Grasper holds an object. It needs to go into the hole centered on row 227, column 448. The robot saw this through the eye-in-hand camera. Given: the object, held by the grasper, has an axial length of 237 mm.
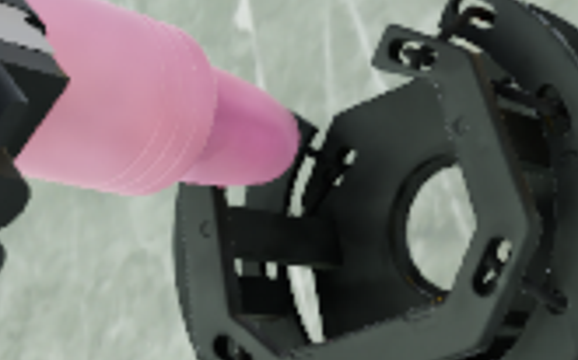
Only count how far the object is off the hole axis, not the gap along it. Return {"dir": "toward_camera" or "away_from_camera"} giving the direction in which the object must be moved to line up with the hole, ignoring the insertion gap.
{"dir": "toward_camera"}

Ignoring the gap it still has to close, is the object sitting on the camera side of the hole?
No

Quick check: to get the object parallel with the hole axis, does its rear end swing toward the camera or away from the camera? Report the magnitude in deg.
0°

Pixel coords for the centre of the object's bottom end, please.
[268, 143]

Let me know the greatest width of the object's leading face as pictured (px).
83

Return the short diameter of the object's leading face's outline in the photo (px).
64

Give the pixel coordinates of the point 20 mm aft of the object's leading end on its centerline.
[205, 125]

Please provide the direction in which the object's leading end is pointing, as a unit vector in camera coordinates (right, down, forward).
[0.59, 0.23, 0.77]

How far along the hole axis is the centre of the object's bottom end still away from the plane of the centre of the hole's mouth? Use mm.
45 mm

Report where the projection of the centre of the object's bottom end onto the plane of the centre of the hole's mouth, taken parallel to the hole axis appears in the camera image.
[390, 174]

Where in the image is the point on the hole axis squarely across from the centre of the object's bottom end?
[329, 202]

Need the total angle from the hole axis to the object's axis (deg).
1
